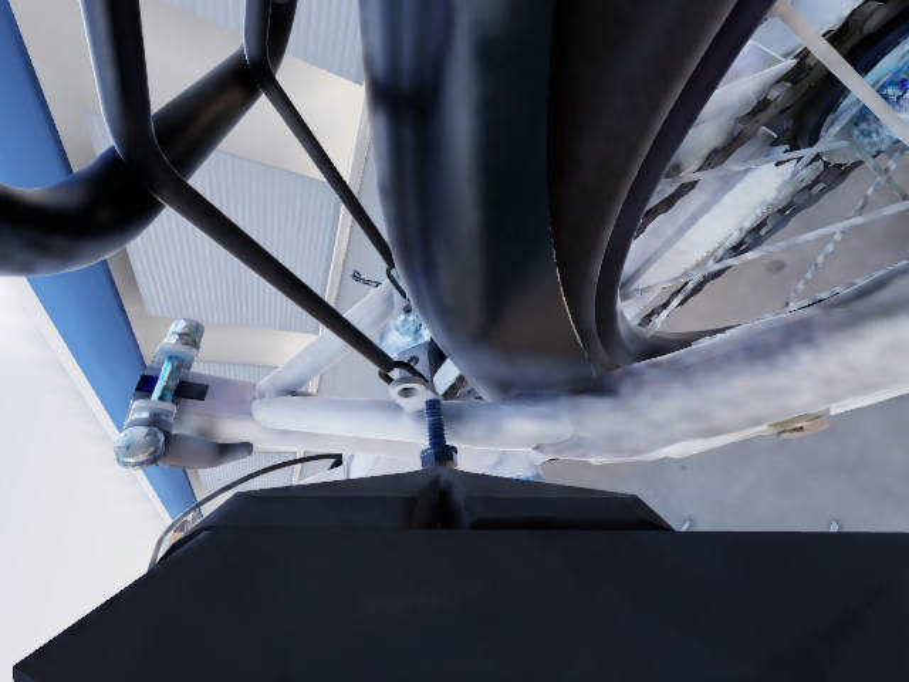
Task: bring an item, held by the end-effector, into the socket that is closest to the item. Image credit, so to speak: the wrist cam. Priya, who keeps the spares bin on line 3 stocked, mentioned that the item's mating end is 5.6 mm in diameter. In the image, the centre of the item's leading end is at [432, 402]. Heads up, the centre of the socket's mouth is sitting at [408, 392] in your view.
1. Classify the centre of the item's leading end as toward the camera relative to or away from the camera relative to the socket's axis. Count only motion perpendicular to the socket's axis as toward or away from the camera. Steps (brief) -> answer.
Leading end at [432, 402], socket at [408, 392]
Gap along the axis ≈ 2.3 mm
Pushed straight in, it lands at [432, 396]
Its miss has a component of 6.3 px away from the camera
Scale that way ≈ 1.41 px/mm
Offset = 6.3 / 1.41 = 4.5 mm
=> Away
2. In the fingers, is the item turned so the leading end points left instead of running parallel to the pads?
Yes
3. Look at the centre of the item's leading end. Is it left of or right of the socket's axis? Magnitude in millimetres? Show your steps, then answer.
Leading end at [432, 402], socket at [408, 392]
Gap along the axis ≈ 2.3 mm
Pushed straight in, it lands at [432, 396]
Its miss has a component of 23.1 px right
Scale that way ≈ 2.97 px/mm
Offset = 23.1 / 2.97 = 7.8 mm
=> Right, 7.8 mm
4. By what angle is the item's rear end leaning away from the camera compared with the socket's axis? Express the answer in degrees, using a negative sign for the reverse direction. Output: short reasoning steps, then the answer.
If it were straight, the item would be seen about 63° from end-on
It's seen about 63° from end-on
Its rear end leans 63 - 63 = 0°
=> 0
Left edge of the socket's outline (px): [397, 393]
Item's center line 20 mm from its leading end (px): [439, 461]
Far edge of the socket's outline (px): [409, 397]
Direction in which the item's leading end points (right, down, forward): [-0.14, -0.79, 0.60]
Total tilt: 0 deg
